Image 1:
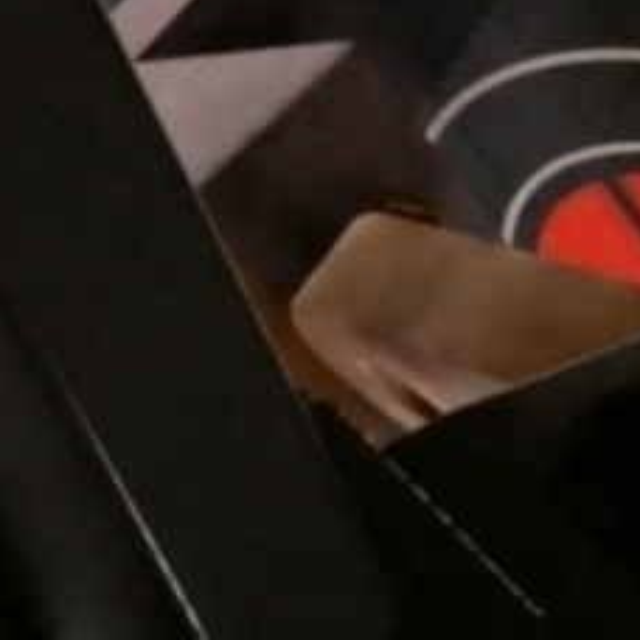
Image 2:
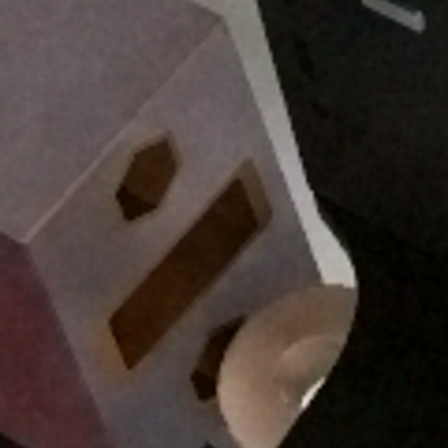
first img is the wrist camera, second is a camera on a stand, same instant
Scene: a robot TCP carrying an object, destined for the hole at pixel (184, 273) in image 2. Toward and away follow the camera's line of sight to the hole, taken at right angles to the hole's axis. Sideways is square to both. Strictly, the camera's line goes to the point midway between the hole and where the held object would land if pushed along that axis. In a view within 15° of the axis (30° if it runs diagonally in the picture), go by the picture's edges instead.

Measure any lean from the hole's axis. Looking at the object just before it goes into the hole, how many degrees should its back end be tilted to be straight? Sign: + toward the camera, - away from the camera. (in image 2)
-2.2°

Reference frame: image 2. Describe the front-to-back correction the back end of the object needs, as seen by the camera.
Leaning away from the camera

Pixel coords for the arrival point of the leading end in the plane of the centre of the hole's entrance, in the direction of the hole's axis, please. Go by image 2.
[209, 312]

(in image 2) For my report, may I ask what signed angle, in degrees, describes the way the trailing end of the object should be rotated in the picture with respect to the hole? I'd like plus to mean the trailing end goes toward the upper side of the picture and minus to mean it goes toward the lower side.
+6.7°

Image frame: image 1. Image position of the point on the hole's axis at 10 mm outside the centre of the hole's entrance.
[317, 419]

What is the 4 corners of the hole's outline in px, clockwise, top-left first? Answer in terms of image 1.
[126, 345], [219, 256], [379, 448], [298, 539]

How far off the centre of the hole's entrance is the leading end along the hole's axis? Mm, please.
6.3 mm

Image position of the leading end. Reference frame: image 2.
[257, 339]

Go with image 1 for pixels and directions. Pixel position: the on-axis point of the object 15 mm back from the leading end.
[484, 362]

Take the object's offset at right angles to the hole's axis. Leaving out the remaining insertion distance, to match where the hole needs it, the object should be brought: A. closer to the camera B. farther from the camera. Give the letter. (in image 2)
A

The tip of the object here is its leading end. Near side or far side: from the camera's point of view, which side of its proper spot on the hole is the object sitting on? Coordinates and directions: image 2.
Far side

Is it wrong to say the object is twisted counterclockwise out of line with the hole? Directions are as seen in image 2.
No

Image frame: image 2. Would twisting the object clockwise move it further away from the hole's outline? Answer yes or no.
No

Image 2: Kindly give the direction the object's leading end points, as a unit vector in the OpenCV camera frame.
[-0.63, -0.47, 0.62]

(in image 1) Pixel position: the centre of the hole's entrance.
[258, 399]

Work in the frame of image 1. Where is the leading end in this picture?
[362, 321]

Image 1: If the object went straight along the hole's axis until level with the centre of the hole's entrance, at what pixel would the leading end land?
[324, 312]

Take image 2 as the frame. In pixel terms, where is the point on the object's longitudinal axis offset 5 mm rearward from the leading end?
[291, 365]

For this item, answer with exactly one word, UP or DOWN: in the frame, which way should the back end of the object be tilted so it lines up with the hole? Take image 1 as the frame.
UP

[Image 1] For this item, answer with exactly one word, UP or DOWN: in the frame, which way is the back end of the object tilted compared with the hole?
DOWN
